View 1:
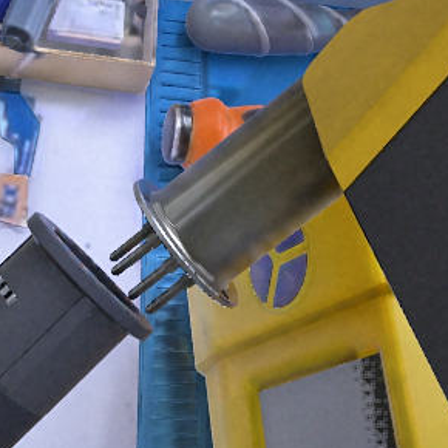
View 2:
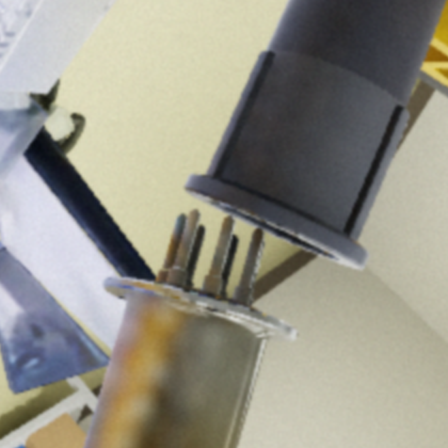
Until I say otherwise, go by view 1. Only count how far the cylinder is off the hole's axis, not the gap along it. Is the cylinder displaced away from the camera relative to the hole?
Yes

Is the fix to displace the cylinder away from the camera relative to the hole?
No

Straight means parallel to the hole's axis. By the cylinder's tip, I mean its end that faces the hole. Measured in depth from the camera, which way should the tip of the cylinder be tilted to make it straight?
Toward the camera

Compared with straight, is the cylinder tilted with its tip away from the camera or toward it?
It's tilted with its tip away from the camera.

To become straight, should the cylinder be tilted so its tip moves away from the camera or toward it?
It should be tilted so its tip moves toward the camera.

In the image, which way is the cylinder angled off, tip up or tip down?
Tip up

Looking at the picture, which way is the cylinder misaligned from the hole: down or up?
Down

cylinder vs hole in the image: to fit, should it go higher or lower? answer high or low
high

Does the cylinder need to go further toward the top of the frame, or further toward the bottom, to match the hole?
Further toward the top
